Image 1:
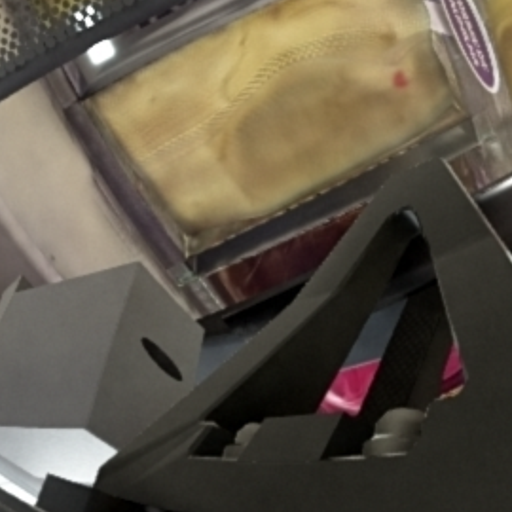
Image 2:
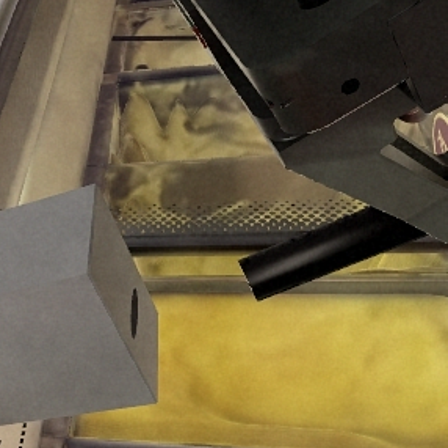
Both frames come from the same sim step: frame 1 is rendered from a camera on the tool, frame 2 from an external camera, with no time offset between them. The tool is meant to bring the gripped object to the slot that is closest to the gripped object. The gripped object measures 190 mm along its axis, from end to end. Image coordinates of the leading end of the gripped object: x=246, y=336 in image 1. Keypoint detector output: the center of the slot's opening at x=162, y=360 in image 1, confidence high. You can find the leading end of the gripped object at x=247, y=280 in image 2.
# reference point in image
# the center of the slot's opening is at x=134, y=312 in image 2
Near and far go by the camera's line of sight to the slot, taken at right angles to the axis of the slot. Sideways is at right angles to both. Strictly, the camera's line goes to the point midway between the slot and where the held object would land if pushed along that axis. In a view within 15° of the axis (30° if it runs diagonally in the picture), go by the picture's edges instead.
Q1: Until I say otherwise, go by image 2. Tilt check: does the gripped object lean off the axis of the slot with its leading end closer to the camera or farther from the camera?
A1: Closer
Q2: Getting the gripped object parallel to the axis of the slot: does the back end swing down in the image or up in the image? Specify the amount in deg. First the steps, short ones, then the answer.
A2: Leading end at x=247, y=280
30 mm back along its center line: x=371, y=230
If it were straight, that would be at x=381, y=252
The difference has a component of 23.9 px up in the image
At about 4.23 px/mm, that's 23.9 / 4.23 = 5.7 mm
Its back end leans asin(5.7 / 30) = 11° that way, so its leading end points down in the image
Answer: Down, 11°
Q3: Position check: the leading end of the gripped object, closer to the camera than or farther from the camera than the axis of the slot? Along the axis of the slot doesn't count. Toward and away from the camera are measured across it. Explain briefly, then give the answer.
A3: Image 2: leading end at x=247, y=280, slot at x=134, y=312
Image 1: leading end at x=246, y=336, slot at x=162, y=360
Let g be the gap along the axis, d the offset away from image 2's camera, and s the offset downward in image 2
s ≈ -2.4 mm
In image 2 it looks 28.8 mm out along the axis: 0.97 g + 0.25 d = 28.8
In image 1 it looks -2.3 mm across the axis (down is positive): -0.99 d - 0.1 s = -2.3
Solving: g = 29.0 mm, d = 2.6 mm
Answer: Farther
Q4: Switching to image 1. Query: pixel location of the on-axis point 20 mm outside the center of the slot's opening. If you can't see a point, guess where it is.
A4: x=222, y=350
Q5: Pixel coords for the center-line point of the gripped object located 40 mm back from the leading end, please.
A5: x=385, y=277
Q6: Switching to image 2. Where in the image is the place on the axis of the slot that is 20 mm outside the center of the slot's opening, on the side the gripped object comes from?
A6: x=210, y=297
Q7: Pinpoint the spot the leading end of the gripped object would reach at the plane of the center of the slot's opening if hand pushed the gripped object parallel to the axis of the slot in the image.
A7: x=134, y=303
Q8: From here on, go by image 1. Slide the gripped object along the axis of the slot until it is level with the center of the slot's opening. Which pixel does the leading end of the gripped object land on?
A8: x=154, y=352
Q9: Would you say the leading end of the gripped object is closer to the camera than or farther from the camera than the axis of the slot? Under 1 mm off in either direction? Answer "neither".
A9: Closer
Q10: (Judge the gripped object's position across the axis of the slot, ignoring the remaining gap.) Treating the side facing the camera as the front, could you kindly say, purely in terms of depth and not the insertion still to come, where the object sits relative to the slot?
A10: In front of it
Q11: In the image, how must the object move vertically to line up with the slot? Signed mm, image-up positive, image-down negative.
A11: -2.3 mm
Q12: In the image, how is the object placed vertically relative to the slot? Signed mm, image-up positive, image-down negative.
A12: +2.3 mm
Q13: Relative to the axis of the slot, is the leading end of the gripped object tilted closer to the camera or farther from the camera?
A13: Farther
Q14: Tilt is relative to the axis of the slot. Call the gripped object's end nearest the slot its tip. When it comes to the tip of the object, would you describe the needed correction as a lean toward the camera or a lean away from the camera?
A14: Toward
